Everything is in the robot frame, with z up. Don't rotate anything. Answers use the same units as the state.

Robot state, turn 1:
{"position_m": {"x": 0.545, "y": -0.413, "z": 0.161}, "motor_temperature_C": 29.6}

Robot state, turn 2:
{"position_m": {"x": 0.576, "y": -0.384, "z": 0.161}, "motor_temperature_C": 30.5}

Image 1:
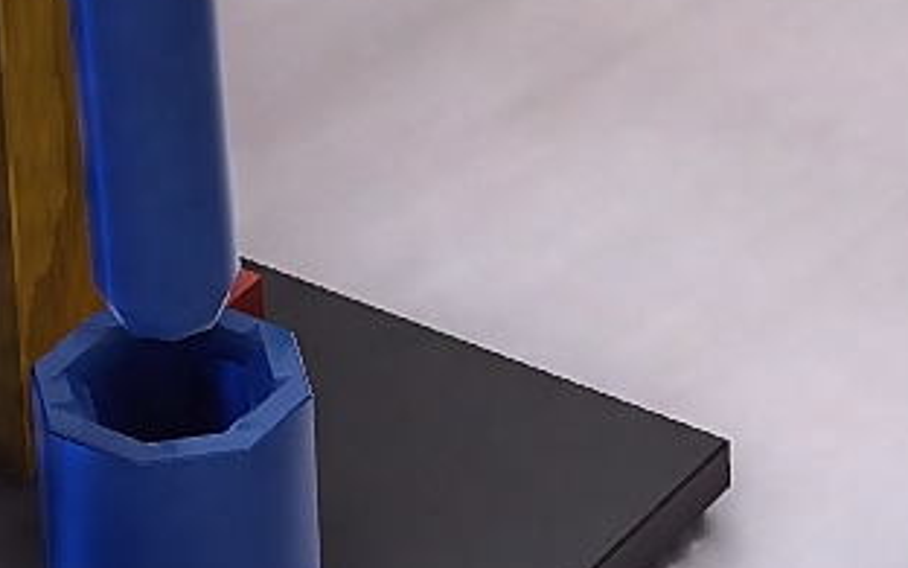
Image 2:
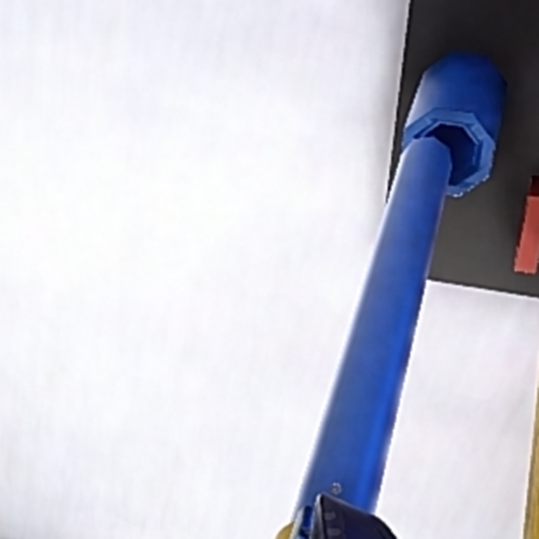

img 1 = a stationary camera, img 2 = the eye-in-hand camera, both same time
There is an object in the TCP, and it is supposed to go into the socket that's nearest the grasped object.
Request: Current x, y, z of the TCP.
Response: {"x": 0.576, "y": -0.384, "z": 0.161}
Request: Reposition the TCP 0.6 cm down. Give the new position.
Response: {"x": 0.576, "y": -0.384, "z": 0.155}
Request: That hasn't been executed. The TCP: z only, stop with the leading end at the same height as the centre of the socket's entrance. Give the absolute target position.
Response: {"x": 0.576, "y": -0.384, "z": 0.152}
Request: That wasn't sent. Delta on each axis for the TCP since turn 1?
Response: {"x": 0.031, "y": 0.029, "z": 0.000}
